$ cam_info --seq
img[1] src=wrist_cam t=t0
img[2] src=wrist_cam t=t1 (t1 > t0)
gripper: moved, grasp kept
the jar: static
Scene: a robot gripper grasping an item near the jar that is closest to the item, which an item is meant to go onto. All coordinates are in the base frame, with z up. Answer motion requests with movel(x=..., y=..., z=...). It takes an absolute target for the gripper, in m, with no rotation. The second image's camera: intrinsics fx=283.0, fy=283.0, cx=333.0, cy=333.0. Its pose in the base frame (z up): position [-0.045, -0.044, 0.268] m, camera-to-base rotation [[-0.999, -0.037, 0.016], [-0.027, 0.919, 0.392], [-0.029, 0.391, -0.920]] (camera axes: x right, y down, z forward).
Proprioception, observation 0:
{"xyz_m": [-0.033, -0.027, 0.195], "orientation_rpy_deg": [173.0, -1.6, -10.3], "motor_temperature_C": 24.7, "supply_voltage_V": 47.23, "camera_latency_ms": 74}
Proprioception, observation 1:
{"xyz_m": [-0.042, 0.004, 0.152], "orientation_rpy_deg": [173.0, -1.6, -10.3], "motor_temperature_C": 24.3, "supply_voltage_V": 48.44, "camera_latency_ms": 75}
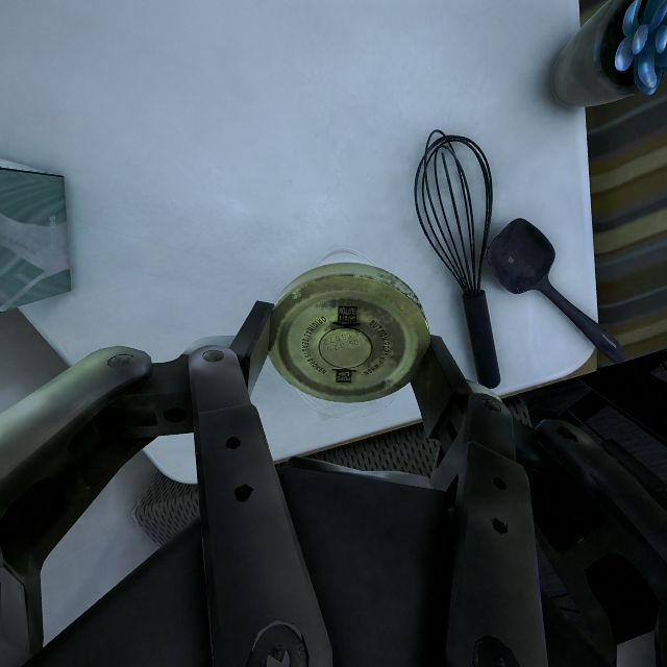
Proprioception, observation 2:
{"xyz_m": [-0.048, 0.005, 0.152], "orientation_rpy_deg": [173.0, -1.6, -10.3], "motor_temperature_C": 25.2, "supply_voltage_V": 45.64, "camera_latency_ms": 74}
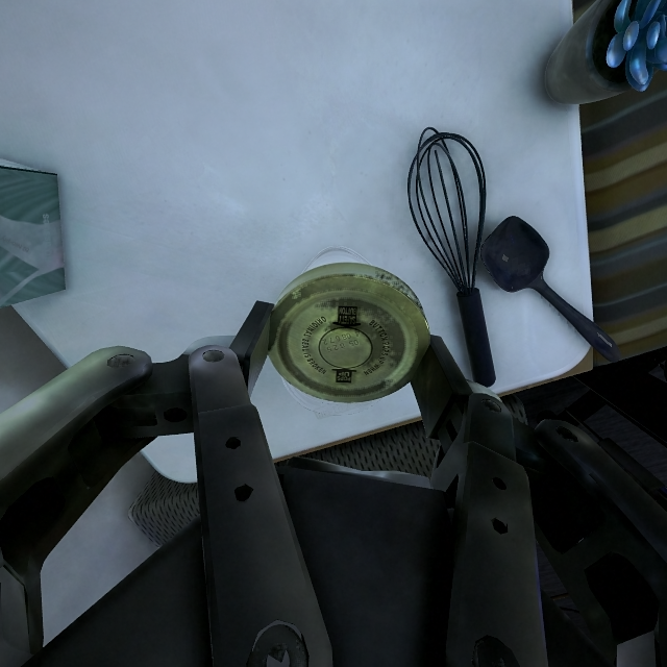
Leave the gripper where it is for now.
movel(x=-0.048, y=0.005, z=0.152)

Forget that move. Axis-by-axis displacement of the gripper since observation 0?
[-0.015, 0.032, -0.043]

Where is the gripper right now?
[-0.048, 0.005, 0.152]

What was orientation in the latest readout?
[173.0, -1.6, -10.3]
